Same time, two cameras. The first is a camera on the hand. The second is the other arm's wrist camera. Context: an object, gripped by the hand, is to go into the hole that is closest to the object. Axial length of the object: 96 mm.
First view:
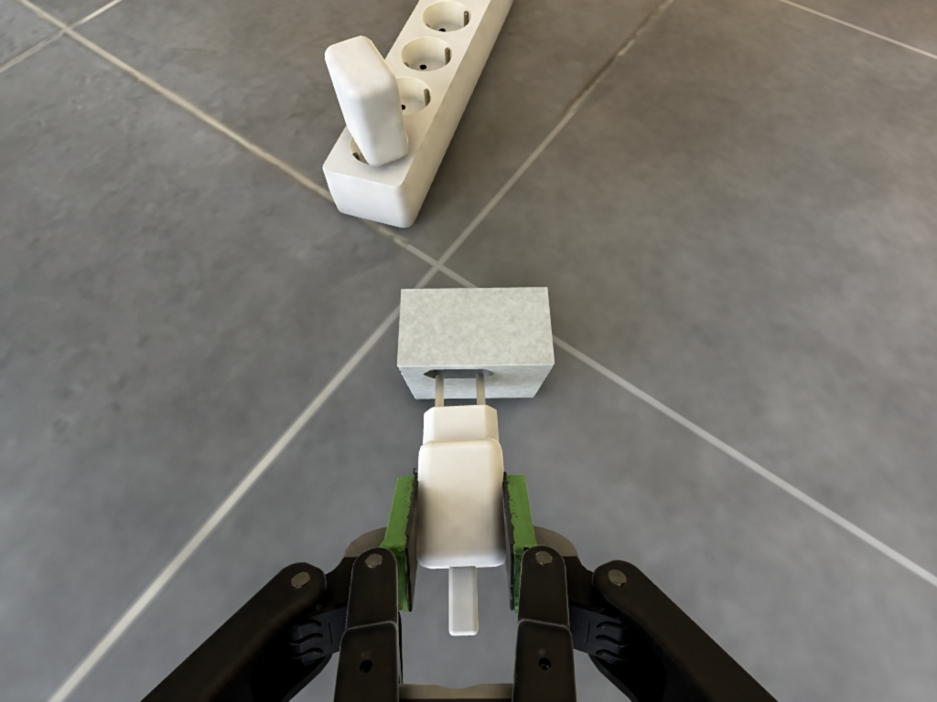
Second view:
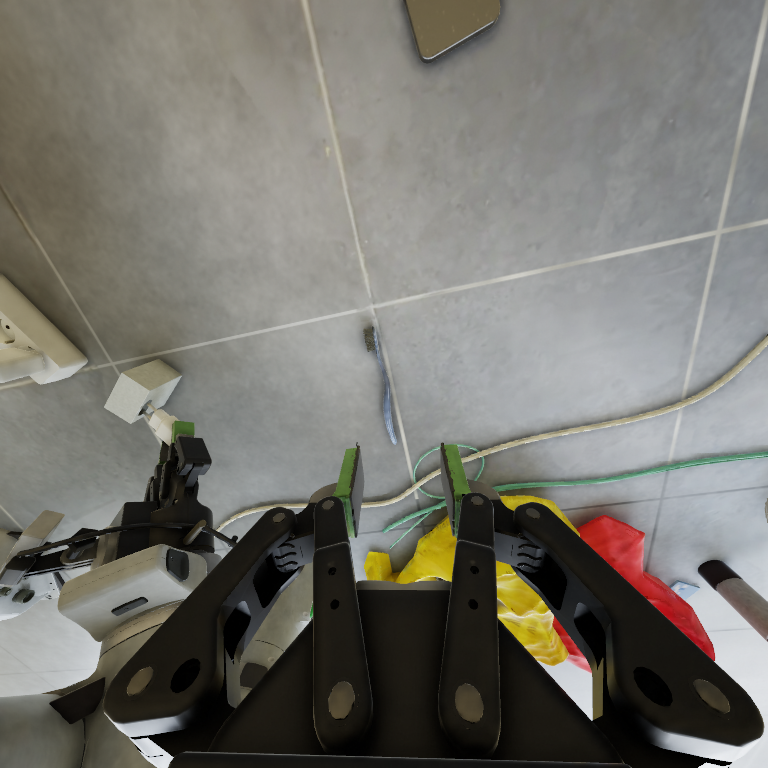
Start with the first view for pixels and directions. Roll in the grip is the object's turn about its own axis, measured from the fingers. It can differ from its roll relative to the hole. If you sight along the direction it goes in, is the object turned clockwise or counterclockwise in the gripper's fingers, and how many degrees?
Counterclockwise, 3 degrees
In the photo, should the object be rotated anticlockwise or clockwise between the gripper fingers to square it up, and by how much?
It should be rotated 3° clockwise between the fingers.
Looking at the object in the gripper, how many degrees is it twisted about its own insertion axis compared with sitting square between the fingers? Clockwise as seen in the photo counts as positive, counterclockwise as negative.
-3°
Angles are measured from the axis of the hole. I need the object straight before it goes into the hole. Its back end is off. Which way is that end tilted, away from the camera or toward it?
Toward the camera.
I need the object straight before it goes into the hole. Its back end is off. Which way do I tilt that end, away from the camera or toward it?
Away from the camera.
